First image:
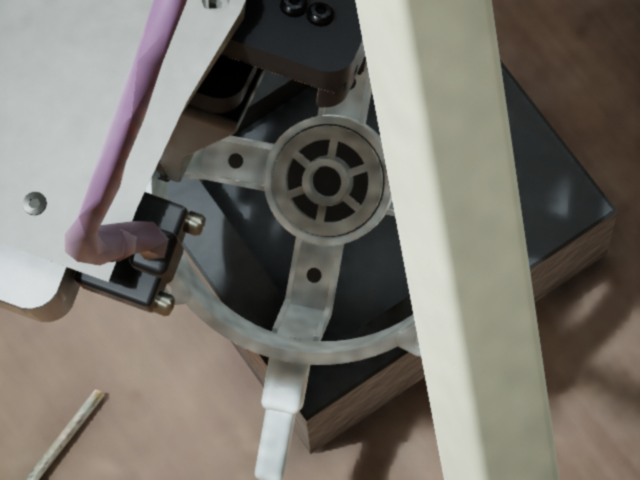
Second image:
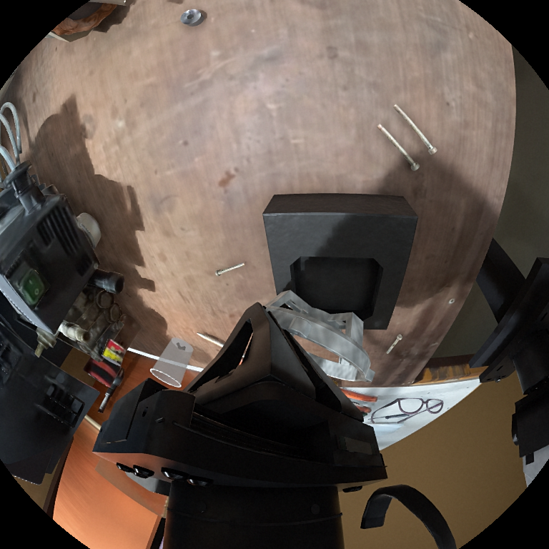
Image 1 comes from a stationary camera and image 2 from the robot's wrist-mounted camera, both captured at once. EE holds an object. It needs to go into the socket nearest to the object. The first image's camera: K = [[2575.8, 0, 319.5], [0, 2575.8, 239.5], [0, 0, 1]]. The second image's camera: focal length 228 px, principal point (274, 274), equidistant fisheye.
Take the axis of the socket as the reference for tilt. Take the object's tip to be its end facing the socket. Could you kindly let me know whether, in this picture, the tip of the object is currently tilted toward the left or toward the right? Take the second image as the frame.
The tip is tilted toward the right.
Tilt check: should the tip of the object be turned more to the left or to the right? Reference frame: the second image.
left
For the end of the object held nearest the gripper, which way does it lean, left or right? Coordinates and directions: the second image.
left
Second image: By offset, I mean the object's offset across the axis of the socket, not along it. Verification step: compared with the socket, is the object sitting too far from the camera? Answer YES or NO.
YES
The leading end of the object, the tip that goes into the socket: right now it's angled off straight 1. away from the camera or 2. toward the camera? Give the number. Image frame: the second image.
2
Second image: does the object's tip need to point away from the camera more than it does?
yes
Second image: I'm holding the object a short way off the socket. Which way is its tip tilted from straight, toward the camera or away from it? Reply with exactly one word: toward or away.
toward
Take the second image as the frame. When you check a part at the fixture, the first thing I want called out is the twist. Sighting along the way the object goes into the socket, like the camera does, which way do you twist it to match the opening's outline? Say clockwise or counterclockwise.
counterclockwise
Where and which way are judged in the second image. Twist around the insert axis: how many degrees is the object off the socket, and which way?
2°, clockwise
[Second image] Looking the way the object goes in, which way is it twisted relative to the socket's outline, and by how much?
Clockwise, 2°
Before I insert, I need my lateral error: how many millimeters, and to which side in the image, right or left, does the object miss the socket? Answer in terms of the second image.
9 mm, left
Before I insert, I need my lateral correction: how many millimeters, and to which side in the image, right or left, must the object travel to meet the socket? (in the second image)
9 mm, right
